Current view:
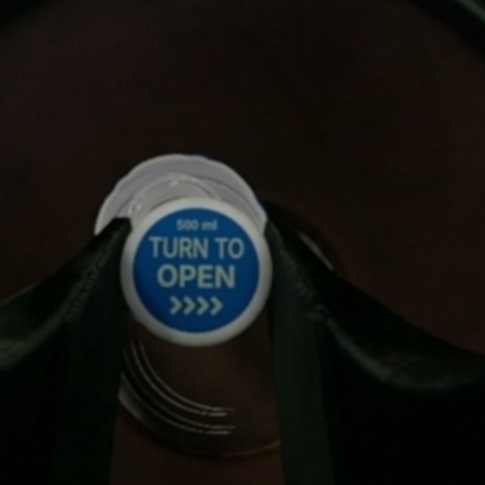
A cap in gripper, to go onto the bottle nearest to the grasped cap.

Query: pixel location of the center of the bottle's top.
(173,217)

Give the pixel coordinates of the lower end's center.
(197,275)

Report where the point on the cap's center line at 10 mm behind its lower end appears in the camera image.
(196,272)

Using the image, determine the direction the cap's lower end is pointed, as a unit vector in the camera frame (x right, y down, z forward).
[0.01, 0.31, 0.95]

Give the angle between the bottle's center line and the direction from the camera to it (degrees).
11°

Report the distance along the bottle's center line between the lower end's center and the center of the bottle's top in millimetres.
Can't tell exactly from nearly end-on: about 18 to 36 mm. A look from the side would help.

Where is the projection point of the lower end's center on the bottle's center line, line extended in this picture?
(165,193)

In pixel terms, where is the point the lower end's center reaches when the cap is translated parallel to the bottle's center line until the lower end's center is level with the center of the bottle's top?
(200,285)

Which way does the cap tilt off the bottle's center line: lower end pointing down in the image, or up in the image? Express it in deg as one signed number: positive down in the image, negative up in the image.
-1

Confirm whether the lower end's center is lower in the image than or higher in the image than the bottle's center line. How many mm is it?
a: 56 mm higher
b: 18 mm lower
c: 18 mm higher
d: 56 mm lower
b

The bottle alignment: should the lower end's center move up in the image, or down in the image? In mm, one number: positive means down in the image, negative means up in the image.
-18
